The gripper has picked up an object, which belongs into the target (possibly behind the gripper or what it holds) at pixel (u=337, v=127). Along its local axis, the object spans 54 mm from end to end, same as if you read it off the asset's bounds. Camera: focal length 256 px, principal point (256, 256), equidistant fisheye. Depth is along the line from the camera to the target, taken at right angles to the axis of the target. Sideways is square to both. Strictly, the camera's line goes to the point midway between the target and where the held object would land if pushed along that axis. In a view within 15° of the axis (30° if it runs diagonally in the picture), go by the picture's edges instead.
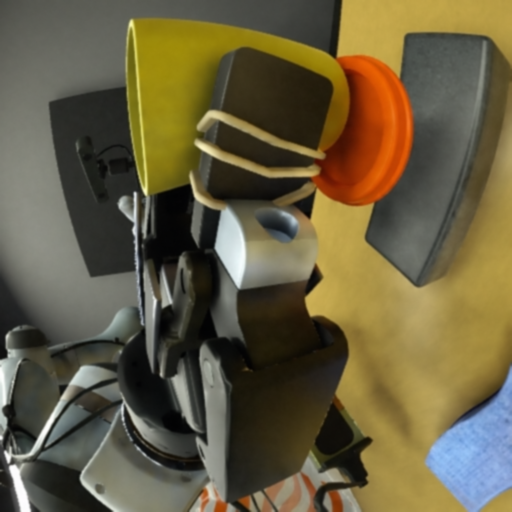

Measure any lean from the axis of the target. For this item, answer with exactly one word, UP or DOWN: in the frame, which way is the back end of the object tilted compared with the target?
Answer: DOWN
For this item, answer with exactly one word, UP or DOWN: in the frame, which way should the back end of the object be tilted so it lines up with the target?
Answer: UP
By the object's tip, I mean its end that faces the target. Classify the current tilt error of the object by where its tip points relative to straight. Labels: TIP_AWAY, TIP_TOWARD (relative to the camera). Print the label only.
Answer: TIP_AWAY
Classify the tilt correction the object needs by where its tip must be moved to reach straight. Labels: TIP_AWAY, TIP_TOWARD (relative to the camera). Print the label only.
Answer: TIP_TOWARD
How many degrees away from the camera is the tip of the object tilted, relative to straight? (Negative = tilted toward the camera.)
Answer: 10°
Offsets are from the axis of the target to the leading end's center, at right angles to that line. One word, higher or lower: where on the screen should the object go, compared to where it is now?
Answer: lower
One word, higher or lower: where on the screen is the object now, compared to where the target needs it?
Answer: higher
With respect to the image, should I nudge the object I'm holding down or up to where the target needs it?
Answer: down
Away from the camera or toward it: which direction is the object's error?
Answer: Away from the camera.
